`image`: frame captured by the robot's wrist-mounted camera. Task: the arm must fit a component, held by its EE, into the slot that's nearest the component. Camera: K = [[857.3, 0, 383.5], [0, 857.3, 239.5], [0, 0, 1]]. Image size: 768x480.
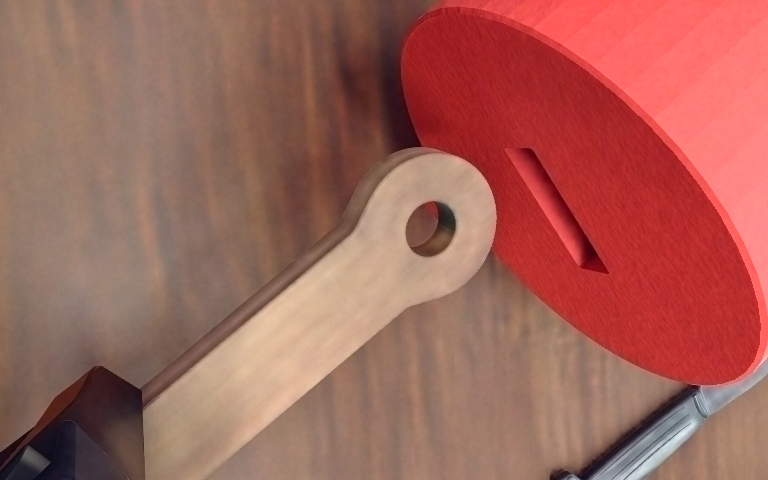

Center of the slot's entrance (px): (556, 211)
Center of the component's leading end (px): (477, 177)
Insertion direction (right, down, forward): [0.74, -0.63, 0.24]
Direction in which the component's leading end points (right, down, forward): [0.76, -0.63, 0.18]
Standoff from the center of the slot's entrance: 6.8 mm
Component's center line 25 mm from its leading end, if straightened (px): (369, 271)
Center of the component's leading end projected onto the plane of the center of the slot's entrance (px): (505, 153)
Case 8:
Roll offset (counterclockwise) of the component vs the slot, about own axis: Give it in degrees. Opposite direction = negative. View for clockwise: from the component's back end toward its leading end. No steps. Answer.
-8
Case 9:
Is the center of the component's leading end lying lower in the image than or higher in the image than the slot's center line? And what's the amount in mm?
13.3 mm higher
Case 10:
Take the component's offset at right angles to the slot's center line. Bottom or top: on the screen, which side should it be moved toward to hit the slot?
bottom
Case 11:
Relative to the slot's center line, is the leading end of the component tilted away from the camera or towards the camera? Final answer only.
Towards
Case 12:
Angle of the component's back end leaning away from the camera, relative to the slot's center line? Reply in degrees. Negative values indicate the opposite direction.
4
